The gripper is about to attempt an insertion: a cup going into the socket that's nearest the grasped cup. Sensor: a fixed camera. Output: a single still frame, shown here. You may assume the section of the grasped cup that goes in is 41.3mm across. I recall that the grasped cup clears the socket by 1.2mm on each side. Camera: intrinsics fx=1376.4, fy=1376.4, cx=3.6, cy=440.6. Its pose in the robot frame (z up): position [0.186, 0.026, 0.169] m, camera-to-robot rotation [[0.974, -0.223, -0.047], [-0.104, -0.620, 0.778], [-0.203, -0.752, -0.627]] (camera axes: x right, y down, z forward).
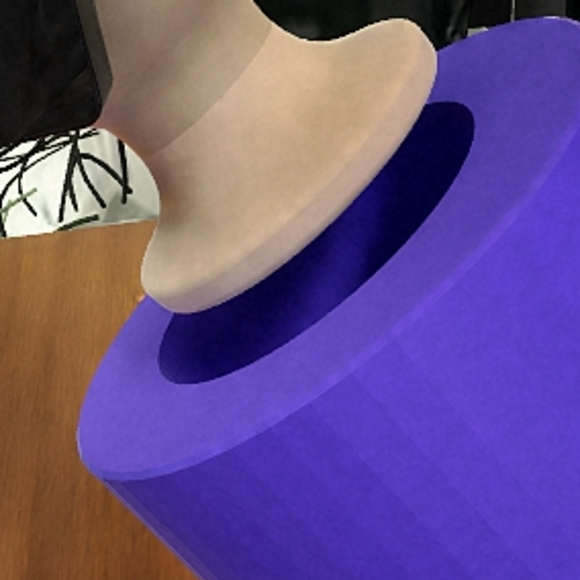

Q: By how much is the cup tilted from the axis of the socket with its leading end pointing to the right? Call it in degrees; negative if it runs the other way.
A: 3

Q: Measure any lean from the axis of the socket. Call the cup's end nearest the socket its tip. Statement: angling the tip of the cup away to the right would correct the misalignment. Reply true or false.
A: false

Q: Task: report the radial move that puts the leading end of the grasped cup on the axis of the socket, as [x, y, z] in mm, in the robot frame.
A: [-3.2, -6.0, 0.1]

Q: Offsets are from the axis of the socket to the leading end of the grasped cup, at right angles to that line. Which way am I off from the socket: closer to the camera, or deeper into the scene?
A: Deeper into the scene.

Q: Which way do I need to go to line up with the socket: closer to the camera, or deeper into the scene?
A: Closer to the camera.

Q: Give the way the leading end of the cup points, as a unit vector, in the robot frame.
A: [0.56, -0.26, -0.79]

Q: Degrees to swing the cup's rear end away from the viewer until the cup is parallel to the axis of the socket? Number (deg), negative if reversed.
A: 1

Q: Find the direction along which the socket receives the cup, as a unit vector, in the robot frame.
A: [0.51, -0.28, -0.81]

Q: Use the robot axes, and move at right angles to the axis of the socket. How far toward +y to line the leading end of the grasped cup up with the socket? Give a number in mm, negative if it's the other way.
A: -6

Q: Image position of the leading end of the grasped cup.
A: x=295, y=182

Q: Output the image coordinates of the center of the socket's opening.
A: x=305, y=241

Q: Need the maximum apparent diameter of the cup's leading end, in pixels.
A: 376

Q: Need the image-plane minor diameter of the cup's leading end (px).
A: 104

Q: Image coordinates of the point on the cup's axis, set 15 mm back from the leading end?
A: x=204, y=90

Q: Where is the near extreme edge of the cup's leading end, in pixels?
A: x=335, y=224

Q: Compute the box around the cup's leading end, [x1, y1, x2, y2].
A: [165, 45, 443, 319]

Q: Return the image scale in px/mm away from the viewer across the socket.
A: 2.8

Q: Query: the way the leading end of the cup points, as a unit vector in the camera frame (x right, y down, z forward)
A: [0.73, 0.63, 0.26]

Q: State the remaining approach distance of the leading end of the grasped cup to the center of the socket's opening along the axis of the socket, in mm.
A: 4 mm

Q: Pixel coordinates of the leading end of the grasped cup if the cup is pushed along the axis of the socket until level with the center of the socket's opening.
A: x=318, y=209
